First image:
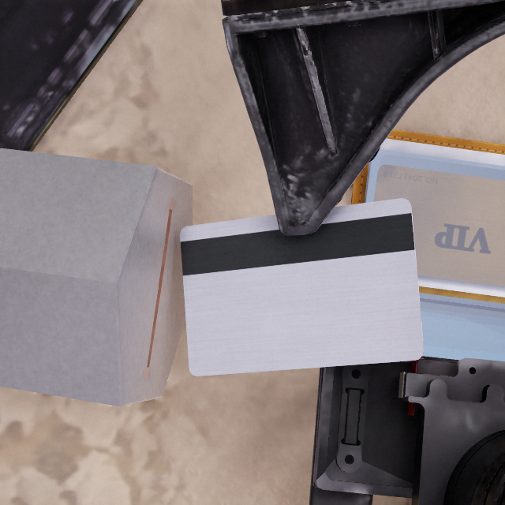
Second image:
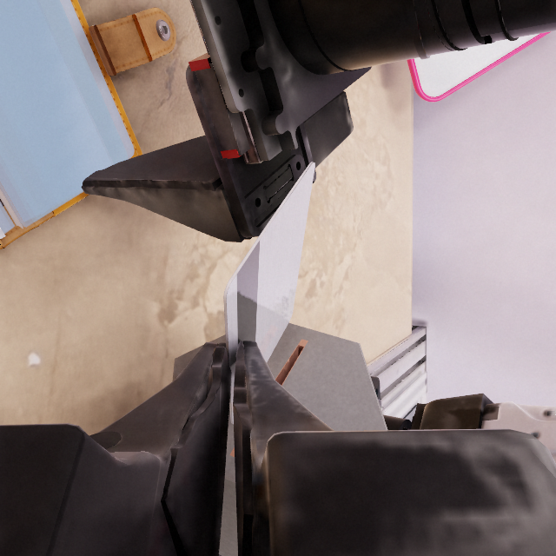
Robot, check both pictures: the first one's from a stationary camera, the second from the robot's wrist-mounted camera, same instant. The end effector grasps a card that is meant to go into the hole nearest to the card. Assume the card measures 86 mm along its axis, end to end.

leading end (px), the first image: [184, 301]
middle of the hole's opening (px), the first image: [159, 288]
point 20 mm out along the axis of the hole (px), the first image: [213, 295]
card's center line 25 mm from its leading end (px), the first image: [248, 294]
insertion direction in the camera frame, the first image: [-0.97, -0.13, 0.22]
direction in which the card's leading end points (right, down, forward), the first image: [-0.92, 0.11, 0.38]
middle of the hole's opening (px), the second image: [273, 391]
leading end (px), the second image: [263, 366]
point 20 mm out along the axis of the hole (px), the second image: [271, 355]
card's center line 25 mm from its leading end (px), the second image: [266, 334]
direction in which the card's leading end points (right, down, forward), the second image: [-0.06, 0.60, 0.79]
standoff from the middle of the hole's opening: 8 mm
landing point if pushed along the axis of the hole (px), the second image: [264, 381]
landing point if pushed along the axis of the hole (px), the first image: [162, 298]
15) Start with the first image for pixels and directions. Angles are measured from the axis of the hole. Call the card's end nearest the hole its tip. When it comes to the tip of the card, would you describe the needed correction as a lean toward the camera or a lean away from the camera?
Toward
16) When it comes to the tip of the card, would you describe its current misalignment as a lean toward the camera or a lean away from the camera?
Away
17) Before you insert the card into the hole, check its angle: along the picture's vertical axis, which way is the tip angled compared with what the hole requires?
Down
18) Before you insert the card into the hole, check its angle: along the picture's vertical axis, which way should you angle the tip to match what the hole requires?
Up
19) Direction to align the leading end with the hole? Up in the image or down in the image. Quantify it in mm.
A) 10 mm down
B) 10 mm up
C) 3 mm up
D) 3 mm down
C
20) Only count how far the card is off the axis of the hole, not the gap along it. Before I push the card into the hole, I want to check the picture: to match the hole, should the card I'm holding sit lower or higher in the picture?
higher
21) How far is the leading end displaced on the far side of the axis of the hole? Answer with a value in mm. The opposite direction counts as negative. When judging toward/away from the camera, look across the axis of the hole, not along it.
5
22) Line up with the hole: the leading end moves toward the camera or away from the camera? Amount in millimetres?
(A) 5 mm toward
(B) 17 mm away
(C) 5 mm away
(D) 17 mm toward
A
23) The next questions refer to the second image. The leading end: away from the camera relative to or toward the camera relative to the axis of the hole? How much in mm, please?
6 mm away
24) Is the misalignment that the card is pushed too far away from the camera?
Yes
